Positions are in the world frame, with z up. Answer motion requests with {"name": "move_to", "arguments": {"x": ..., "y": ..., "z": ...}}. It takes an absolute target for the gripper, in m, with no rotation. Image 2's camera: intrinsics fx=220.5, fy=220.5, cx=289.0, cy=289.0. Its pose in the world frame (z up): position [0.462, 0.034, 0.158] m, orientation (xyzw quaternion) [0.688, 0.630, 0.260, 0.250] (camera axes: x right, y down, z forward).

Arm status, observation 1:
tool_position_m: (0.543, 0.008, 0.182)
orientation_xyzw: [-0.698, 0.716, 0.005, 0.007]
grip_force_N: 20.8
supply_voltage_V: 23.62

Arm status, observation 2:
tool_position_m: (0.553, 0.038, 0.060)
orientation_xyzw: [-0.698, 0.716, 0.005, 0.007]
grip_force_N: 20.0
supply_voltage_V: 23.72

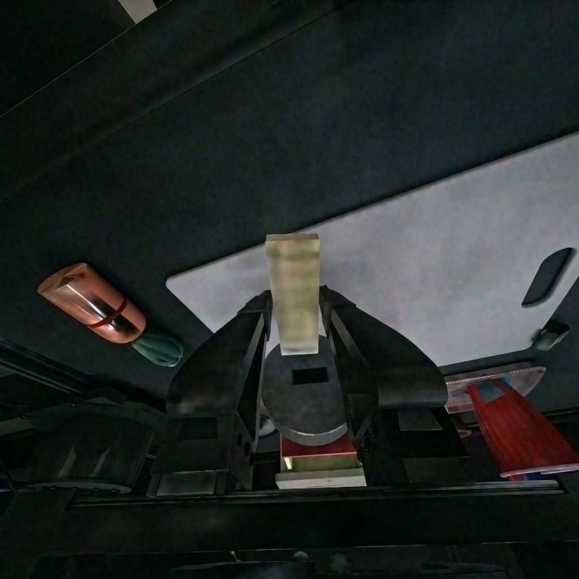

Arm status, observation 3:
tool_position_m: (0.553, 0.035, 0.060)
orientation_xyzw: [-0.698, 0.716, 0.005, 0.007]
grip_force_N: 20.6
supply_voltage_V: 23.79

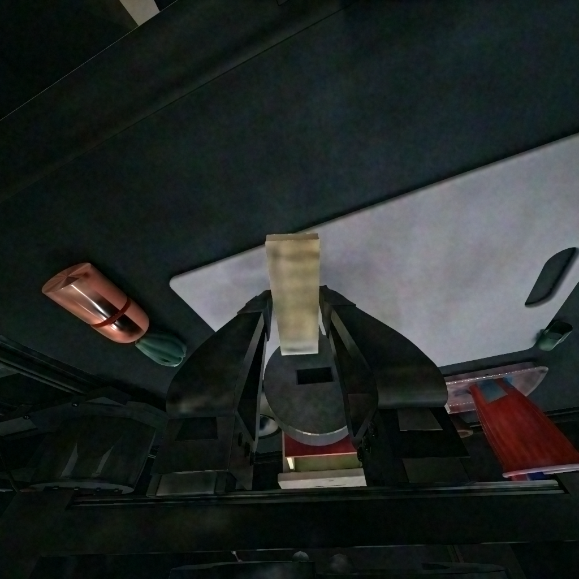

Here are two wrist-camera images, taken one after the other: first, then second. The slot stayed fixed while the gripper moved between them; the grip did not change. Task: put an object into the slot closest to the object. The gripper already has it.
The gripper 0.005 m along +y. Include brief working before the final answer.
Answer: Now at (0.553, 0.035, 0.060)
Move by (0.000, 0.005, 0.000)
x: 0.553 + 0.000 = 0.553
y: 0.035 + 0.005 = 0.040
z: 0.060 + 0.000 = 0.060
So: {"name": "move_to", "arguments": {"x": 0.553, "y": 0.040, "z": 0.060}}
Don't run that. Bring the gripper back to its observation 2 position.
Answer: {"name": "move_to", "arguments": {"x": 0.553, "y": 0.038, "z": 0.060}}
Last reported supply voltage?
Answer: 23.79 V
